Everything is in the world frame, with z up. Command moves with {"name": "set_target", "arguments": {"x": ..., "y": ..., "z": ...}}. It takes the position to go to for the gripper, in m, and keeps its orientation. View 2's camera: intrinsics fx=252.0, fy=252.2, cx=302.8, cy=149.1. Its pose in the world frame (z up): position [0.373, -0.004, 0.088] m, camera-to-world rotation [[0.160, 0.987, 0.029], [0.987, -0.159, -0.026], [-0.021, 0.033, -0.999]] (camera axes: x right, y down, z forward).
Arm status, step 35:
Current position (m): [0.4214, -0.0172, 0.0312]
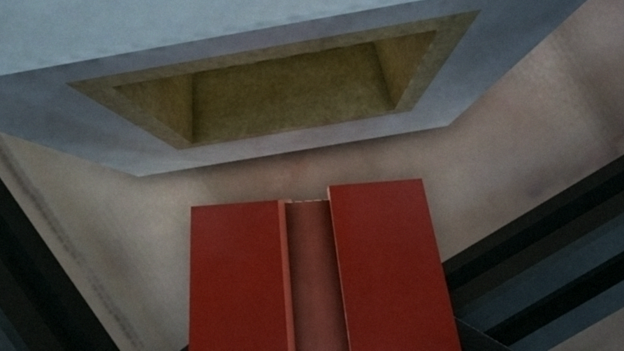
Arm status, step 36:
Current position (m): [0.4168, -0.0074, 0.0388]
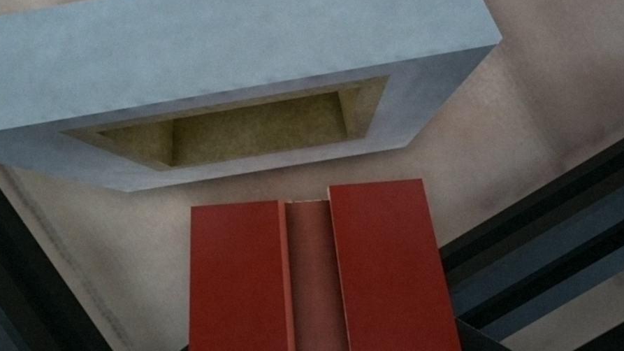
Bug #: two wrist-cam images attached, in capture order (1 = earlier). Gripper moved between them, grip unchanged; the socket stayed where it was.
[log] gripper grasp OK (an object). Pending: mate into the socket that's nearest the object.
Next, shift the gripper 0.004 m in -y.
{"name": "set_target", "arguments": {"x": 0.4168, "y": -0.0114, "z": 0.0388}}

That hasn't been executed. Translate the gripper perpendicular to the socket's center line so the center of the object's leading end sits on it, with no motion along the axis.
{"name": "set_target", "arguments": {"x": 0.4157, "y": -0.0183, "z": 0.0418}}
